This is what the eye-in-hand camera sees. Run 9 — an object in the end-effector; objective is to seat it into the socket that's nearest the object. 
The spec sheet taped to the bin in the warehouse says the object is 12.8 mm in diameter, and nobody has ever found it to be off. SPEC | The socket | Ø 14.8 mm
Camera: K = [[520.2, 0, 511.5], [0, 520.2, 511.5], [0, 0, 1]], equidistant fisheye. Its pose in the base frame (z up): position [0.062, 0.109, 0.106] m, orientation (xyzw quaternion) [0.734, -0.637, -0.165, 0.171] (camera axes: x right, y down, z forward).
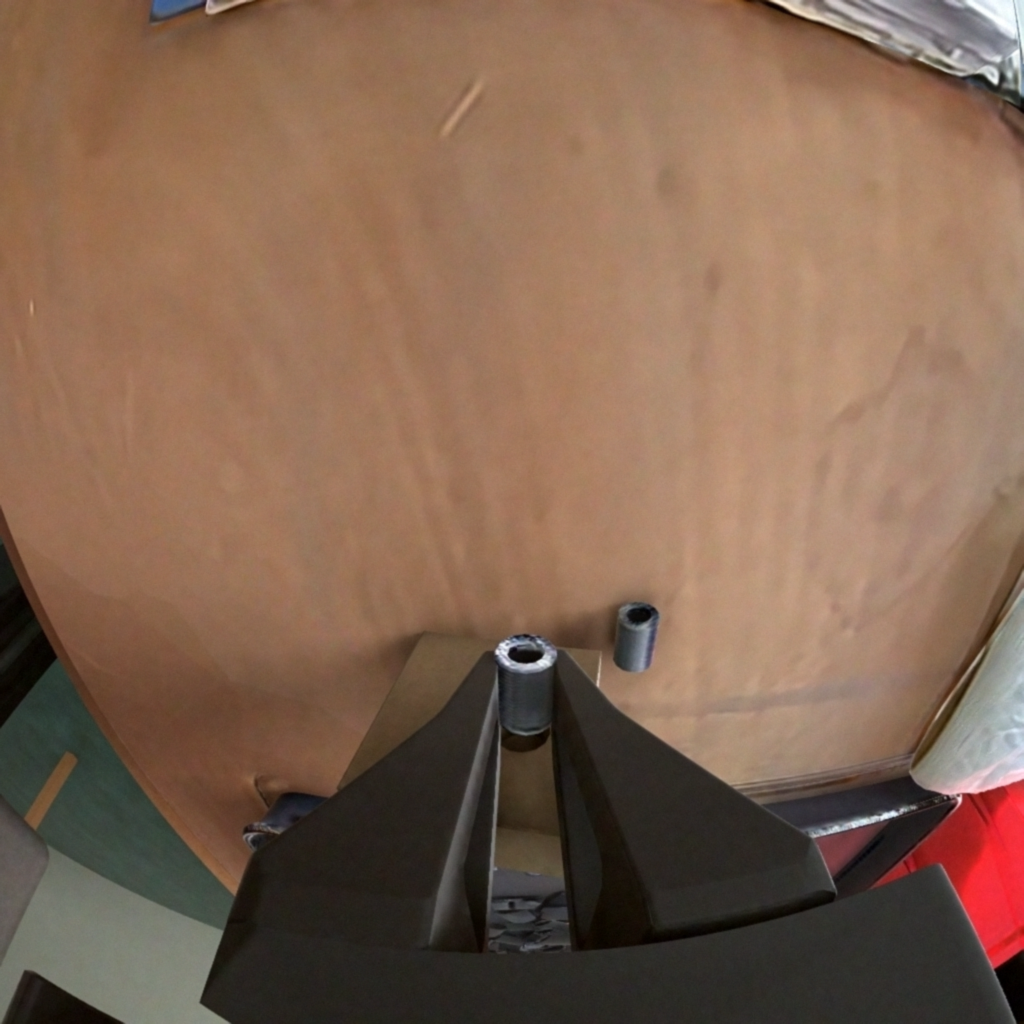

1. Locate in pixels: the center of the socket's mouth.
(521, 729)
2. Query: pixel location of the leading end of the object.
(525, 716)
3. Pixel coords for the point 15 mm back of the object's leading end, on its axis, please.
(525, 664)
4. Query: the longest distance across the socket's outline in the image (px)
58 px
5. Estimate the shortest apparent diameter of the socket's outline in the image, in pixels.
44 px
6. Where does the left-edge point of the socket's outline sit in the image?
(492, 731)
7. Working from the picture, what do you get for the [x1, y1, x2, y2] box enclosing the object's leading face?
[497, 696, 554, 736]
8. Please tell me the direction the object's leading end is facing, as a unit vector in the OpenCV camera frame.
[0.02, 0.92, 0.39]
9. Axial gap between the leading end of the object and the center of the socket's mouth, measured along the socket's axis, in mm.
16 mm
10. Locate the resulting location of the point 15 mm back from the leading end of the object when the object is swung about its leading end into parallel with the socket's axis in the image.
(523, 668)
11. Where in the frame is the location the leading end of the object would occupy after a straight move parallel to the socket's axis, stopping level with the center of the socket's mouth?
(527, 757)
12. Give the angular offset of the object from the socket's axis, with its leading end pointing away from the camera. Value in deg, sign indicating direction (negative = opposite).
-4
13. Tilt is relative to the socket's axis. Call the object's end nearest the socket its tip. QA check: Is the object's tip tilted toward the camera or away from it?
The tip is tilted 4° toward the camera.
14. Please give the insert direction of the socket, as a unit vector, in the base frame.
[-0.98, -0.19, 0.00]
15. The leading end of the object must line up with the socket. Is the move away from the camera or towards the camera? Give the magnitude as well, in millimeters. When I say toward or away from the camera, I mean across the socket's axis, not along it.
Away, 9 mm
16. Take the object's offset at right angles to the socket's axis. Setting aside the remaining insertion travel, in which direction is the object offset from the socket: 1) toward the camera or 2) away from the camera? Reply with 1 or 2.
1
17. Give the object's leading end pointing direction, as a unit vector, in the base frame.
[-0.99, -0.15, 0.08]
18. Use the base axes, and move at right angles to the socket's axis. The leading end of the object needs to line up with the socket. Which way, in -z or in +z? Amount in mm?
-z, 9 mm
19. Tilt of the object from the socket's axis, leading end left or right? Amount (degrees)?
Left, 2 degrees
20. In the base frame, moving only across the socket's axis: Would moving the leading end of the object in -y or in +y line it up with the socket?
+y
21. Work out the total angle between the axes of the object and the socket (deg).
5 degrees
